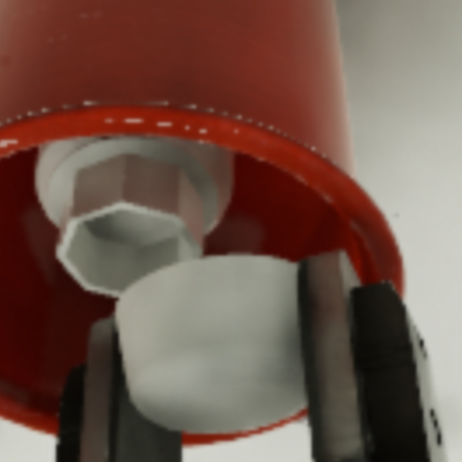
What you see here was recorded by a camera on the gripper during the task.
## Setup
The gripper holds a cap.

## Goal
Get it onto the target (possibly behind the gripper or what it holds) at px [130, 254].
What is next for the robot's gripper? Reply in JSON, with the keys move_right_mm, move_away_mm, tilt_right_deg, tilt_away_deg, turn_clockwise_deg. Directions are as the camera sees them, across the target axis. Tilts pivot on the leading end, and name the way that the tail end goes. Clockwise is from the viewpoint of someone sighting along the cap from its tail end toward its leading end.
{"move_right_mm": -14.8, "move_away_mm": 12.0, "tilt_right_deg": -7, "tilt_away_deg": -12, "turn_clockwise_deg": 0}
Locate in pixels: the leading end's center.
[217, 306]
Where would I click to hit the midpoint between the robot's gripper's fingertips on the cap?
[233, 320]
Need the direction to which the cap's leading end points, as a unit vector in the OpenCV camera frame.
[-0.06, -0.91, 0.40]
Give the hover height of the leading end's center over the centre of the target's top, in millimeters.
20.9 mm
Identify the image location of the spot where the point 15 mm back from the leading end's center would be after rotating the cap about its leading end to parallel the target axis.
[216, 385]
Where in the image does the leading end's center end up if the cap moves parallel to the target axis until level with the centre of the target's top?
[217, 209]
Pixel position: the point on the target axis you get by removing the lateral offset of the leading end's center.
[124, 348]
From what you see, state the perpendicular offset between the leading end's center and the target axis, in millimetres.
19.0 mm
